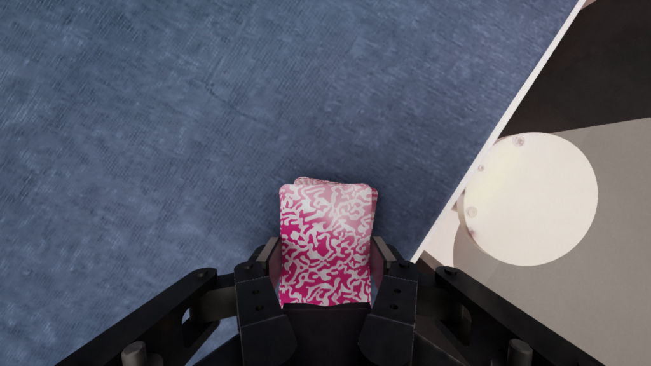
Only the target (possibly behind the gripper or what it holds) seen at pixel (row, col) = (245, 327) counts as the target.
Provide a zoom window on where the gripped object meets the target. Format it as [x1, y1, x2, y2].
[210, 136, 440, 366]
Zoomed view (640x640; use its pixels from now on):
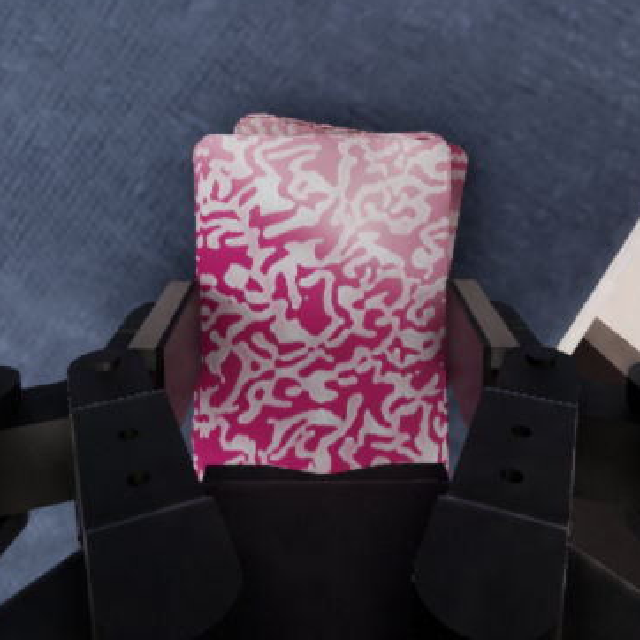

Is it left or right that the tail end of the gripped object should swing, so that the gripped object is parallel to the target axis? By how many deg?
right, 0.2 degrees

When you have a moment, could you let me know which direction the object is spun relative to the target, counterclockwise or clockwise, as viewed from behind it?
Counterclockwise

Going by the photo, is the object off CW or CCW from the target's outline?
It's off 10.0° CCW.
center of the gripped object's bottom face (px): (326, 316)
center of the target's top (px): (327, 305)
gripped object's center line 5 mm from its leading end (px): (326, 323)
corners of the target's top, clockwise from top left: (236, 114), (471, 148), (416, 489), (187, 458)
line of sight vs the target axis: 18.6 degrees
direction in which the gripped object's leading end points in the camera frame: [-0.01, -0.06, 1.00]
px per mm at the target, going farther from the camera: 3.9
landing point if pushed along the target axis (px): (326, 307)
